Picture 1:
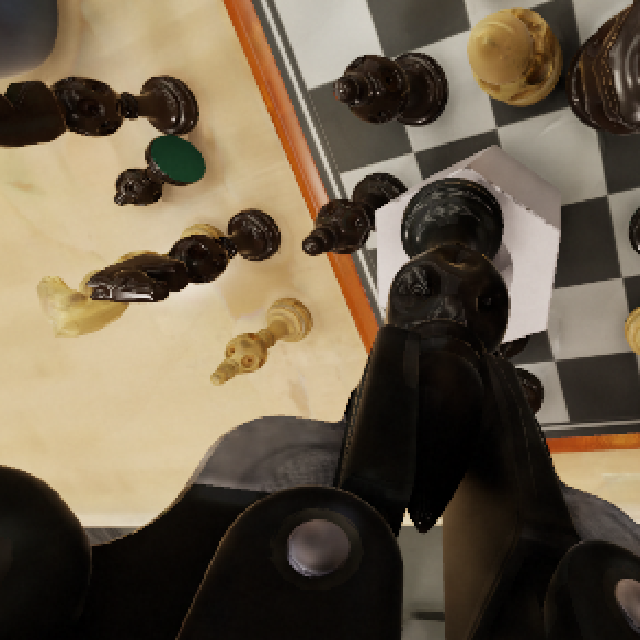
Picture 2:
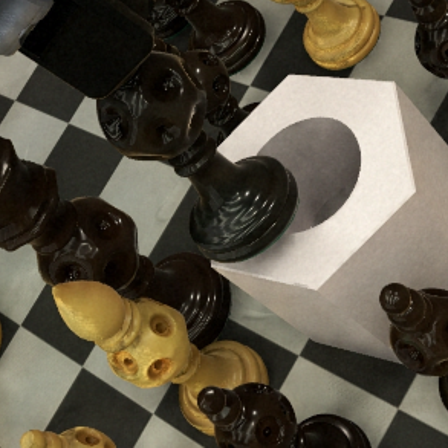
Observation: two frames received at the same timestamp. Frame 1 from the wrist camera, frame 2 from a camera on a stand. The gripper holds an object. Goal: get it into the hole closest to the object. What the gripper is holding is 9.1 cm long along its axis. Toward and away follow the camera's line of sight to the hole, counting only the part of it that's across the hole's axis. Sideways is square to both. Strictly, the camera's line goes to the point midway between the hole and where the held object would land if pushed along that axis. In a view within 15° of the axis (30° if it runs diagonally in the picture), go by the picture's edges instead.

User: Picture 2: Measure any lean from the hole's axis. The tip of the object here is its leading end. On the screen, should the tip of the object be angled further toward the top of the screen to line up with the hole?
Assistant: Yes

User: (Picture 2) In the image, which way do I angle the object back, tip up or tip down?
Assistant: Tip up

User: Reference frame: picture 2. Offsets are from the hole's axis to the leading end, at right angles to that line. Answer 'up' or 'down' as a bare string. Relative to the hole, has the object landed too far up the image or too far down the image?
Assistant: down

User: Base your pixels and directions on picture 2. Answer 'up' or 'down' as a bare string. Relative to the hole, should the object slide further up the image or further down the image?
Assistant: up

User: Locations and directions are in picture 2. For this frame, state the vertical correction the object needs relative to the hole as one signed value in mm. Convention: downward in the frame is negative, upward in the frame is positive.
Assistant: +18 mm

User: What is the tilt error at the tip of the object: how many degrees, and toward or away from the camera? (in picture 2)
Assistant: 11.3° toward the camera

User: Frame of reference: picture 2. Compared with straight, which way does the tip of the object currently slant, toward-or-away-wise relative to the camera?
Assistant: Toward the camera
